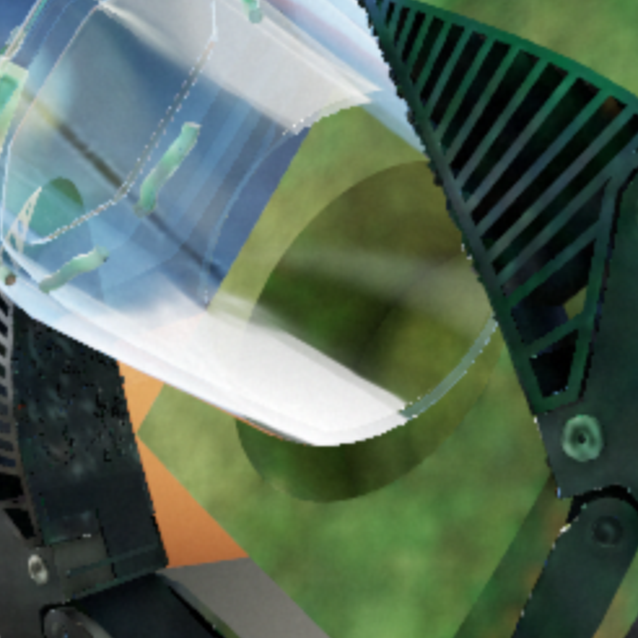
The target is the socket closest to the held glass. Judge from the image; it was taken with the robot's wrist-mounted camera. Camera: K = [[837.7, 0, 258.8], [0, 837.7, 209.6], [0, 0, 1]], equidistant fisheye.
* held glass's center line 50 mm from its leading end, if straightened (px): (138, 119)
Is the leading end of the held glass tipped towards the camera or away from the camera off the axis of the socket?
away
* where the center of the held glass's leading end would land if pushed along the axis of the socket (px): (383, 283)
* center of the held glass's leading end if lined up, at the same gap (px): (318, 295)
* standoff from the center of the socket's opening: 12.2 mm
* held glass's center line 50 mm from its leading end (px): (169, 139)
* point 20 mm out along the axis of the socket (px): (289, 278)
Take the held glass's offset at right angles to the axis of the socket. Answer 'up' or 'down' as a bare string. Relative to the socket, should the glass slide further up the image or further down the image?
down
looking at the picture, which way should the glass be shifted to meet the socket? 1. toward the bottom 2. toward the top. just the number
1
